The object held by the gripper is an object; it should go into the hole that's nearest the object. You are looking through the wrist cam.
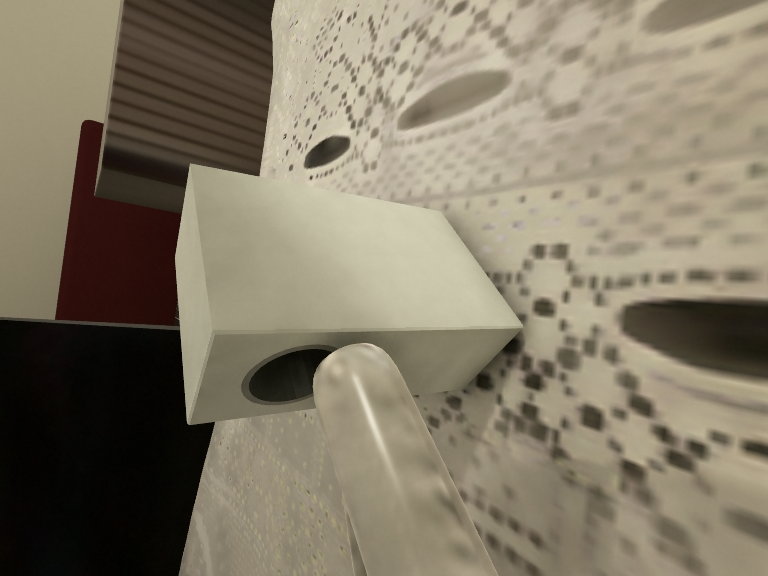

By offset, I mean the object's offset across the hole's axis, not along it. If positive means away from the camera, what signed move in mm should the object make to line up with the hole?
+6.0 mm

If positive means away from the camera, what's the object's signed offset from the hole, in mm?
-6.0 mm

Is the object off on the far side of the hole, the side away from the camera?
No

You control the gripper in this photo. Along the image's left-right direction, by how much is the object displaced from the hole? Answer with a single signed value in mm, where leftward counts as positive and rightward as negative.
-9.9 mm
